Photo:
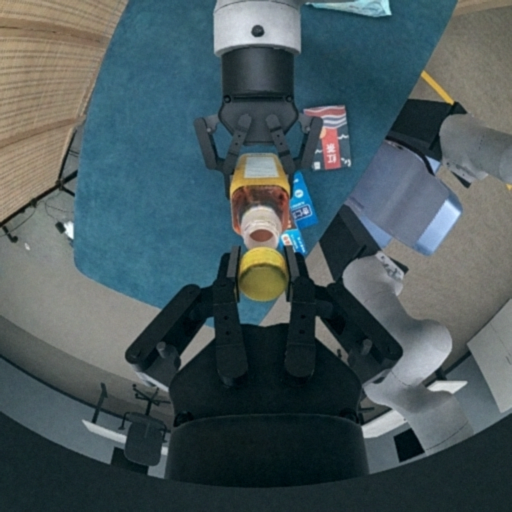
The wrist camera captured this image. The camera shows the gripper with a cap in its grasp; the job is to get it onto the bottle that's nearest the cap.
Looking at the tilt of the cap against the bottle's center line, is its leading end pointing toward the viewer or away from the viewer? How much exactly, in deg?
1° toward
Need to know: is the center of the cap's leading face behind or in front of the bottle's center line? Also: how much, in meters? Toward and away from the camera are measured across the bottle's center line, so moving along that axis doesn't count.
0.0068 m behind
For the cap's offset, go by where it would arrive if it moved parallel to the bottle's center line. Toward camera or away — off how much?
6.8 mm away from the camera.
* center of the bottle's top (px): [261, 241]
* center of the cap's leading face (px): [262, 265]
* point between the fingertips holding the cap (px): [262, 260]
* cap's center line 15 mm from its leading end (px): [263, 279]
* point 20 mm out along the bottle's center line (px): [262, 257]
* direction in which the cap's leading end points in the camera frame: [0.00, -0.57, 0.82]
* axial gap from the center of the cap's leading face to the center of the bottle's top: 0.0198 m
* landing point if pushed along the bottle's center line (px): [262, 249]
